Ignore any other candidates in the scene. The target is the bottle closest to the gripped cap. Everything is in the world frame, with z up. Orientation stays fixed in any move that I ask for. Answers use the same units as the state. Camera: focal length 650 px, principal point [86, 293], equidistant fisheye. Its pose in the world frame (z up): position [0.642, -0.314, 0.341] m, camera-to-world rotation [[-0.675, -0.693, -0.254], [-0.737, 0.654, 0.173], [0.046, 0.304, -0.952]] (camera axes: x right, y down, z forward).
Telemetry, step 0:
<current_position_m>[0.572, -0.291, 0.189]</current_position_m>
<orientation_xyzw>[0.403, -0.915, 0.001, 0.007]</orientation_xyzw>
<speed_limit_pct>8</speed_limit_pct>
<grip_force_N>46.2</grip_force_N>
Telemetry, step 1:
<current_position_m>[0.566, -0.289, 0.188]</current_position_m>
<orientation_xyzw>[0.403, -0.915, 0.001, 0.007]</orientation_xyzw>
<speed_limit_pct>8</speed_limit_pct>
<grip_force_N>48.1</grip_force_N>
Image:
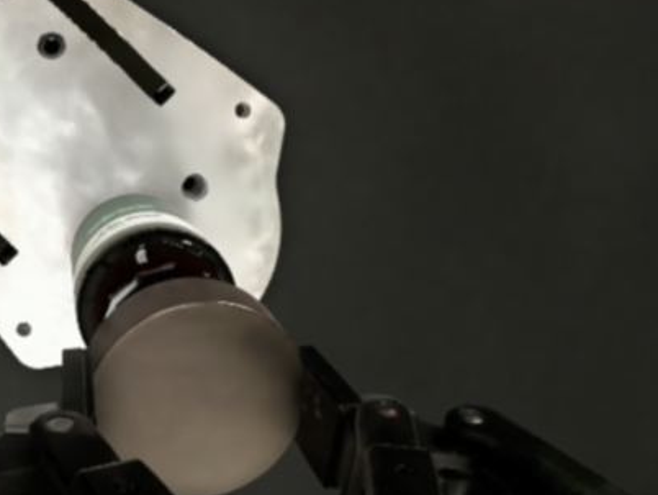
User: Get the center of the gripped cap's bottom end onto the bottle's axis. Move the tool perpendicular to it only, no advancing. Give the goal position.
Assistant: [0.555, -0.286, 0.188]
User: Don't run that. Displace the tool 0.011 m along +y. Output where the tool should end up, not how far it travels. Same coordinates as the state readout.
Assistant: [0.566, -0.278, 0.188]
